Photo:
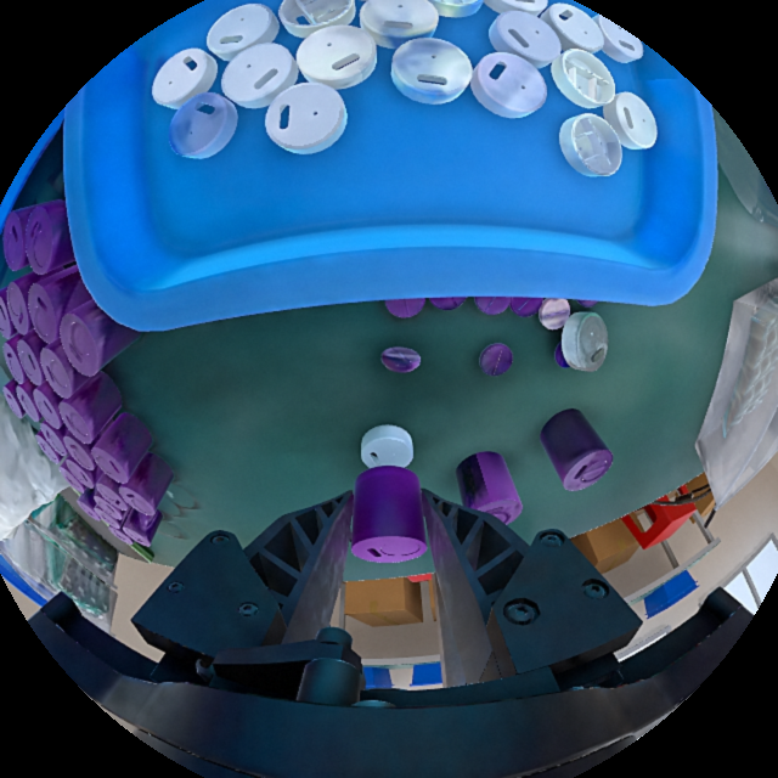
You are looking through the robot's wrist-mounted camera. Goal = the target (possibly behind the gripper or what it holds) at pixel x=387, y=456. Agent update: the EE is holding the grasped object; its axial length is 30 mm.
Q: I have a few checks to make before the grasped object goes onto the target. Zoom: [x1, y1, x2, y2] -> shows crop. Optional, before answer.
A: [300, 400, 470, 570]
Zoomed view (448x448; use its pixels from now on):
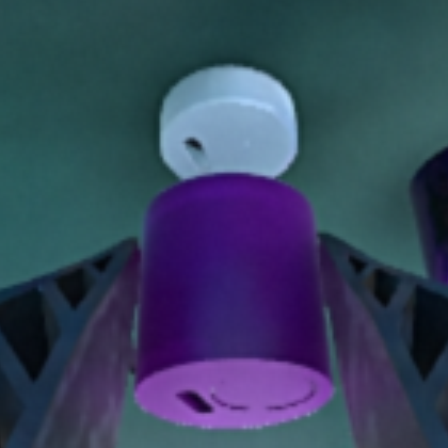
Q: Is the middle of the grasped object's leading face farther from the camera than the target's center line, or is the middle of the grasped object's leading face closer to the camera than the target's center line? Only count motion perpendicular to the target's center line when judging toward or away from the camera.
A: Farther
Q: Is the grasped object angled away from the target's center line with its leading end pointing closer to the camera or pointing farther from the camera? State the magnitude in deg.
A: Closer, 4°
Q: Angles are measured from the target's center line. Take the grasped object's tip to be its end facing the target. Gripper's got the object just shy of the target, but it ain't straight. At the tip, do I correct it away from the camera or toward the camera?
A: Away
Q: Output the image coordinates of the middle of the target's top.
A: [229, 148]
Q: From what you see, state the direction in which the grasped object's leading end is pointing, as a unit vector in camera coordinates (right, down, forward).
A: [-0.03, -0.61, 0.79]
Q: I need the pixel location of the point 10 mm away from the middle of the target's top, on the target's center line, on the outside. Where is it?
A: [230, 194]
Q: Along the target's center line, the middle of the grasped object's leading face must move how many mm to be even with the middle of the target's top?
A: 11.8 mm
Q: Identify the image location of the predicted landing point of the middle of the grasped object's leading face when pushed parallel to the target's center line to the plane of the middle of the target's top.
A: [227, 168]
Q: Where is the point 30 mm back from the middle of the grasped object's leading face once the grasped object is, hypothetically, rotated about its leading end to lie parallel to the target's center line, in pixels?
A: [233, 391]
